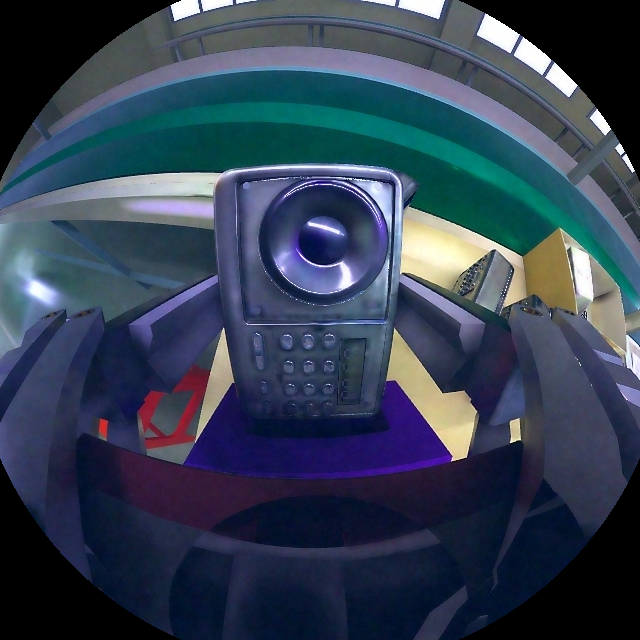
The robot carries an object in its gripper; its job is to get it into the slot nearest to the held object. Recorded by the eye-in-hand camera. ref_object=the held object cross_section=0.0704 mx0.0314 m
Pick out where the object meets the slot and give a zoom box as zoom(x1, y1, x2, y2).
zoom(110, 130, 490, 510)
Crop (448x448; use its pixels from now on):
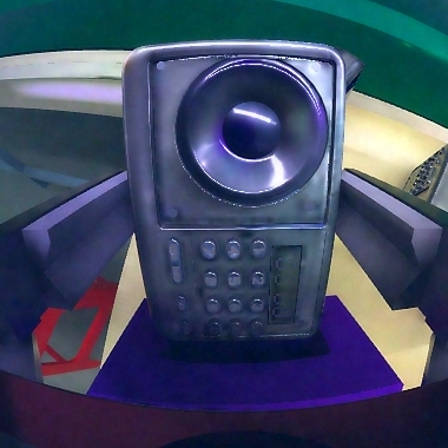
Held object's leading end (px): (236, 322)
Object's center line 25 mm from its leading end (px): (235, 276)
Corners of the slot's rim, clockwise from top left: (170, 319), (313, 317), (334, 356), (154, 361)
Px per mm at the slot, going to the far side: 1.3
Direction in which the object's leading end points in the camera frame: [0.00, 0.93, 0.36]
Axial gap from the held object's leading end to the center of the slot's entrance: 6 mm
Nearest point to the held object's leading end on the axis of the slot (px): (244, 328)
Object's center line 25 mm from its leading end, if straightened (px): (235, 271)
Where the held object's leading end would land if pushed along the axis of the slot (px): (236, 333)
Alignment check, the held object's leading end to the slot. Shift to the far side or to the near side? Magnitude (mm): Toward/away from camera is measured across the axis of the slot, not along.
5 mm to the near side
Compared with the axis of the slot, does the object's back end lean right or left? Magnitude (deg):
0 degrees
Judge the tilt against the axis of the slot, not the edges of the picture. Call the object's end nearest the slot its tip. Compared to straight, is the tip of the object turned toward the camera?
No
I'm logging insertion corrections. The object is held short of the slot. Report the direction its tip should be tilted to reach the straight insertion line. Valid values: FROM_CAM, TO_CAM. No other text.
TO_CAM
